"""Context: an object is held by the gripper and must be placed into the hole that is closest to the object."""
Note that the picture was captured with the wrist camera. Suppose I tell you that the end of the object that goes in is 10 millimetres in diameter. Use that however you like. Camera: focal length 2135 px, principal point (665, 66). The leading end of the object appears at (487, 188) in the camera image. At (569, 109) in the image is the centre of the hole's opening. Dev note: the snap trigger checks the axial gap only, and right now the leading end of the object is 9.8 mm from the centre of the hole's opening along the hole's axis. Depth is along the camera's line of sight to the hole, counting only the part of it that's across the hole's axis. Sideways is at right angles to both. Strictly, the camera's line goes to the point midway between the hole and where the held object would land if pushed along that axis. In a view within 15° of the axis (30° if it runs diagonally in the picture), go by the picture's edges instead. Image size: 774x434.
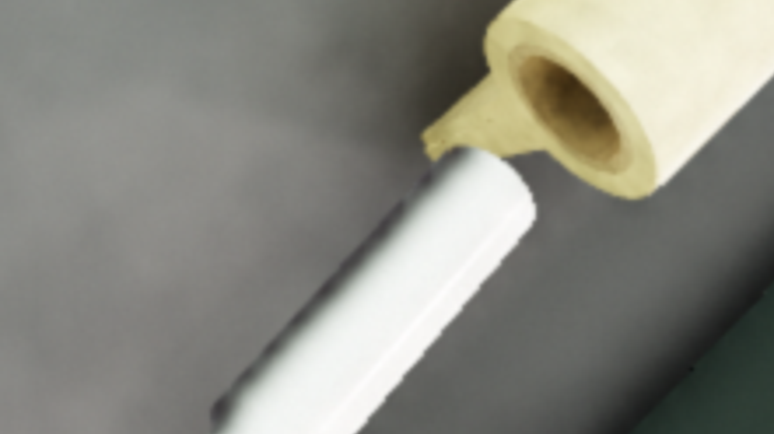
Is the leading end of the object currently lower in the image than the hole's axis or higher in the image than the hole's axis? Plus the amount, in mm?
lower, 0.1 mm
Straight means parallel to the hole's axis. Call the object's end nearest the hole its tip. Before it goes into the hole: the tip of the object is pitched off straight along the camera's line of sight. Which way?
Away from the lens
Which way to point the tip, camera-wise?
Toward the camera.
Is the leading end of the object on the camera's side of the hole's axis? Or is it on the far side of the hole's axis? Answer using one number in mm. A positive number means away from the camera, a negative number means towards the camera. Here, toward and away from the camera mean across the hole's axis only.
2.7
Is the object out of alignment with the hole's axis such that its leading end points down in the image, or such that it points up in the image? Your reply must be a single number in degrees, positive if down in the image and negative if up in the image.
-4.7
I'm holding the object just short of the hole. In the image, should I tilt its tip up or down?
Down
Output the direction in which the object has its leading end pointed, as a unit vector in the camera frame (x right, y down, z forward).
[0.50, -0.60, 0.62]
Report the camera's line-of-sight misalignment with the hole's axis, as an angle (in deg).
66.1°
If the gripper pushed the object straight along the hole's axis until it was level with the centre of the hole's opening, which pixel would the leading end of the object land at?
(561, 119)
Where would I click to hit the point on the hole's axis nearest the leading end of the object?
(494, 180)
